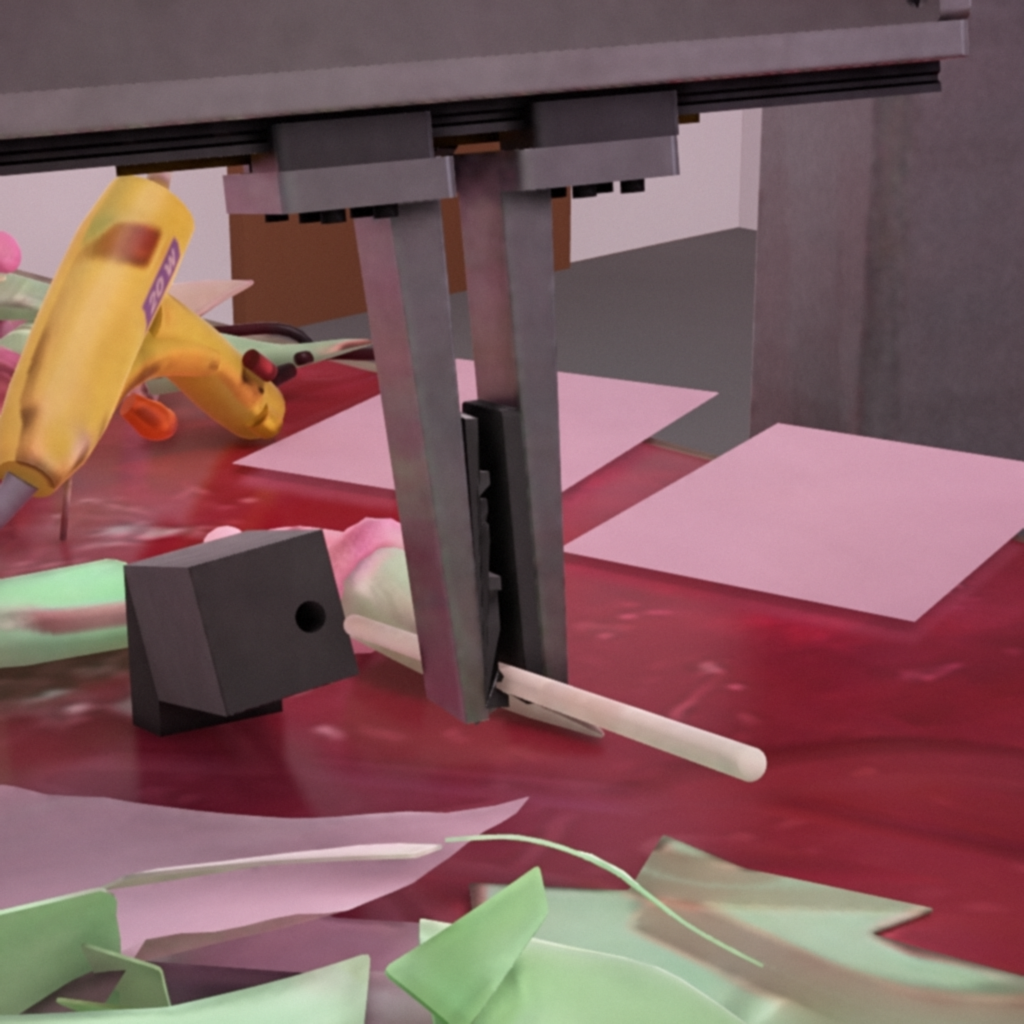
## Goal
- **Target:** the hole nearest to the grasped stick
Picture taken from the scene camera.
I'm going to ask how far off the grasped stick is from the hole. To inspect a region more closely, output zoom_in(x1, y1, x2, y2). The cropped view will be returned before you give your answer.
zoom_in(280, 540, 430, 690)
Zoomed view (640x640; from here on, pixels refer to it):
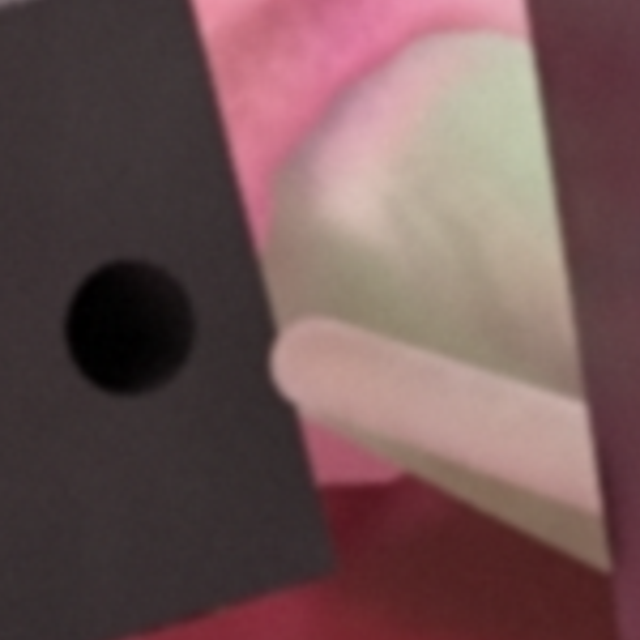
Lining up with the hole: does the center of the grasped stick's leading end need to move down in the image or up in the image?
Up
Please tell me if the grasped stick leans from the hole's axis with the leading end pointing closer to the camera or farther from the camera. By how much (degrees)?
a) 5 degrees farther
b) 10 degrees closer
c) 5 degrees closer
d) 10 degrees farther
a
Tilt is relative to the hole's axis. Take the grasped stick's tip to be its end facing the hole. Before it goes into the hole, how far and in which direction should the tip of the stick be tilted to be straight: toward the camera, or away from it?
5° toward the camera
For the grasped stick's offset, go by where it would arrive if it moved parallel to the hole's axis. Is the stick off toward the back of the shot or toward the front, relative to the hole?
Toward the back
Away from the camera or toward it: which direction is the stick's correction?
Toward the camera.
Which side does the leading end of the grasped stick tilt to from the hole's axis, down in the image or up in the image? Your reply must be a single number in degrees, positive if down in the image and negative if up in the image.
-4
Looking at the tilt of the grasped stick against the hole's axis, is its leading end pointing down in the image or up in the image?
Up
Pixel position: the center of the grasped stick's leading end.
x=312, y=361
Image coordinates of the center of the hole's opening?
x=130, y=327
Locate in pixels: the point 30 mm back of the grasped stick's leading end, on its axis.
x=502, y=428
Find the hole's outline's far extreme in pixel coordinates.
x=195, y=333
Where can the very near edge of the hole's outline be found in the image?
x=64, y=321
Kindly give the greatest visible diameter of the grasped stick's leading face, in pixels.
90 px
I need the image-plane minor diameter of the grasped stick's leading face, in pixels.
85 px
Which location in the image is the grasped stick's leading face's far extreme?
x=355, y=365
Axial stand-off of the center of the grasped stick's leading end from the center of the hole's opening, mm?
20.2 mm
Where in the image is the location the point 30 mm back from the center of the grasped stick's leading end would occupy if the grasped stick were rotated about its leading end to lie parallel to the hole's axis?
x=559, y=384
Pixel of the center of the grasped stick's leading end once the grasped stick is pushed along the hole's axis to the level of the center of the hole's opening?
x=163, y=347
